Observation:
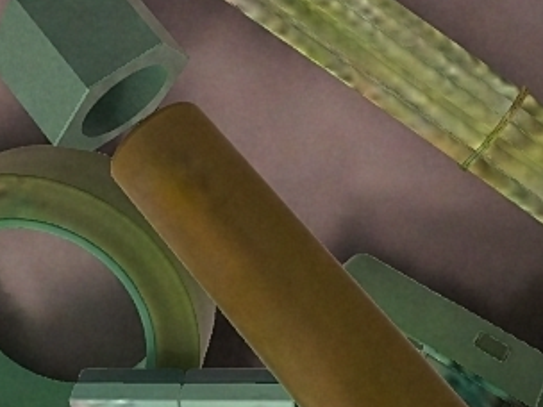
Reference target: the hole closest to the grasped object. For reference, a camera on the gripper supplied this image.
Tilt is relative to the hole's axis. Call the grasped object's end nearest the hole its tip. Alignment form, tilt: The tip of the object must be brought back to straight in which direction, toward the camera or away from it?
The tip must be brought back 7° toward the camera.
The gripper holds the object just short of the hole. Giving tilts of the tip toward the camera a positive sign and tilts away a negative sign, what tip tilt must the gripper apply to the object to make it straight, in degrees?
+7°
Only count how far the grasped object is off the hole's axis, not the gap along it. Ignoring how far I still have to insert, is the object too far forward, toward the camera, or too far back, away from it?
It's too far forward.
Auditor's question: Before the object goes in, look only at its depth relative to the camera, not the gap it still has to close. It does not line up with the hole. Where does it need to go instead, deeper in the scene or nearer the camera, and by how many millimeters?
Deeper in the scene, 12 mm
